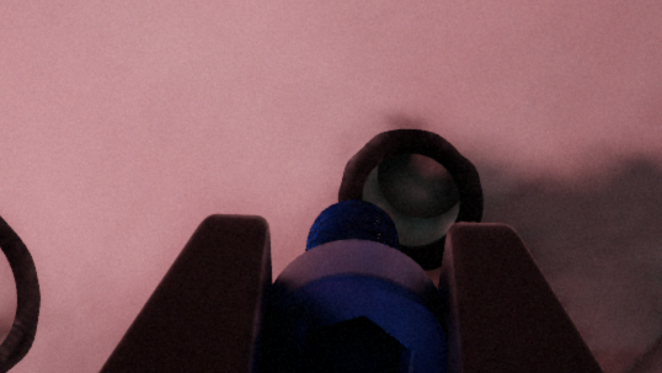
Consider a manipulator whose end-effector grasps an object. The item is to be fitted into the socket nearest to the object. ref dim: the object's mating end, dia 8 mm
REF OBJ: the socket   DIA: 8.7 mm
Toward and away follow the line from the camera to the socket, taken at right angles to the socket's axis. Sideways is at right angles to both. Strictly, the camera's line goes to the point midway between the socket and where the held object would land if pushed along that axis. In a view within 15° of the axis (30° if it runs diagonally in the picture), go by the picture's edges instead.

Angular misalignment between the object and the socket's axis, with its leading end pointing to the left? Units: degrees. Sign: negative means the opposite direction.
9
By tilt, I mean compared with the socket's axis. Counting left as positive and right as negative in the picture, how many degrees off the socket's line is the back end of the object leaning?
-9°
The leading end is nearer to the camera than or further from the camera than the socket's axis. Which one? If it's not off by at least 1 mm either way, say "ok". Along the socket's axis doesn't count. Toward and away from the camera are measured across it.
further
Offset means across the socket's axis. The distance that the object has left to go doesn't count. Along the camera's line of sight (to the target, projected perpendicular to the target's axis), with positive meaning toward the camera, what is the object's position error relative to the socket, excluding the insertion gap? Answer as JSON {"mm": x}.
{"mm": -4.9}
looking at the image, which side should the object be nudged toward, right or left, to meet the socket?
right
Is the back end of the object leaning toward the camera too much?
Yes
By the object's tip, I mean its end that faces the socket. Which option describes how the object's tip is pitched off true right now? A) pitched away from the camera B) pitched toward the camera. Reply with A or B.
A
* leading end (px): x=353, y=241
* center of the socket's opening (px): x=410, y=201
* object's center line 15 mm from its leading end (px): x=353, y=299
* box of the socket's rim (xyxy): [362, 153, 458, 248]
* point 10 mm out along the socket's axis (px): x=395, y=233
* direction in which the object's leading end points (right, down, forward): [0.05, -0.24, 0.97]
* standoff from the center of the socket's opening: 2.8 mm
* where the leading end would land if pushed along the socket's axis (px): x=358, y=232
